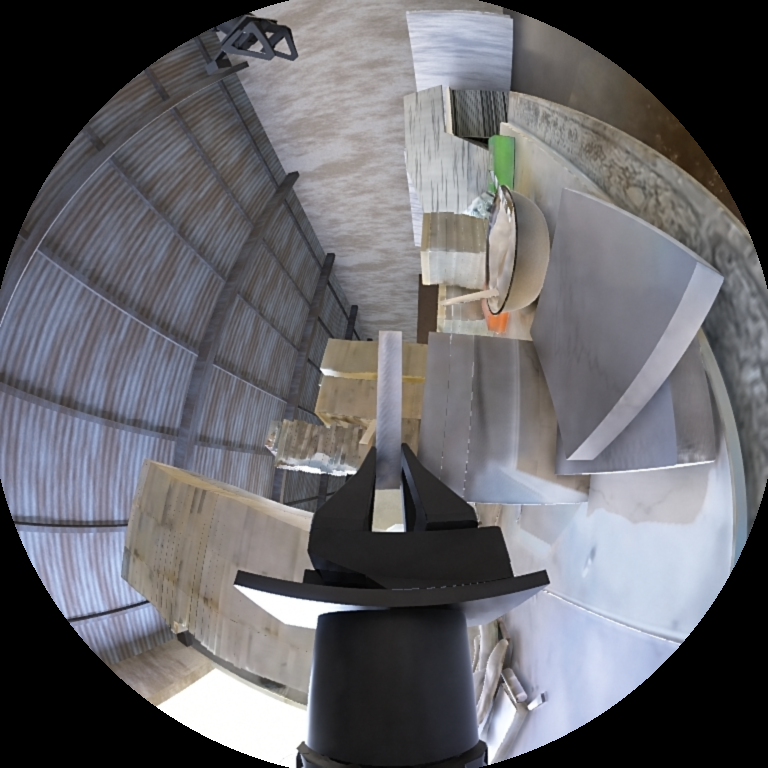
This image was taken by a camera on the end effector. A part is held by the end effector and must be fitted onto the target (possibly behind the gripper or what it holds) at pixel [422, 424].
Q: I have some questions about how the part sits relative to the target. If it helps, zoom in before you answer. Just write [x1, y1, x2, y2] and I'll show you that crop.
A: [250, 290, 540, 580]
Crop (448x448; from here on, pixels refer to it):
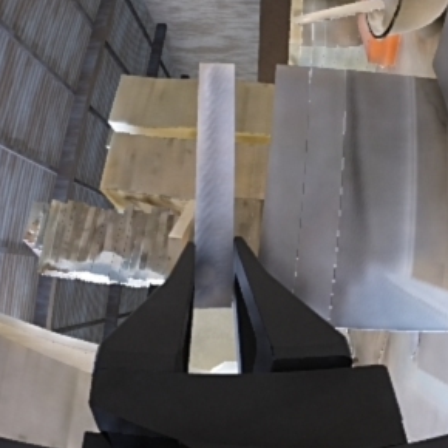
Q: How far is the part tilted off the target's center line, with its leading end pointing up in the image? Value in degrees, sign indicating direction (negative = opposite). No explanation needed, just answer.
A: 4.6
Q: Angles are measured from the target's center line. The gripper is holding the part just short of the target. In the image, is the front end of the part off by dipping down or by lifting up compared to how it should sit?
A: up
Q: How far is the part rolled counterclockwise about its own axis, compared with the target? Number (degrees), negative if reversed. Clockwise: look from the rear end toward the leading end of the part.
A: -3.5
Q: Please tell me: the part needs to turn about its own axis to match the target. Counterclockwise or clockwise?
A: Counterclockwise
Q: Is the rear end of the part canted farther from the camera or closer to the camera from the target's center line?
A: Closer
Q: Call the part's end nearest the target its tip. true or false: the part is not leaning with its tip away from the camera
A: false
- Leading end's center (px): (225, 194)
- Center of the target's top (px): (266, 207)
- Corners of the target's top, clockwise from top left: (275, 62), (275, 142), (258, 304), (248, 322)
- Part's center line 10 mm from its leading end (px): (205, 193)
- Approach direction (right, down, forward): [0.98, 0.08, -0.18]
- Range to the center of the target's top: 21.1 cm
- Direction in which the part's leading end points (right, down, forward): [1.00, 0.03, 0.02]
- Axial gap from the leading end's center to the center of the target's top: 21 mm
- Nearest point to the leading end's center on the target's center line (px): (224, 203)
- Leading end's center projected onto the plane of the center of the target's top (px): (267, 198)
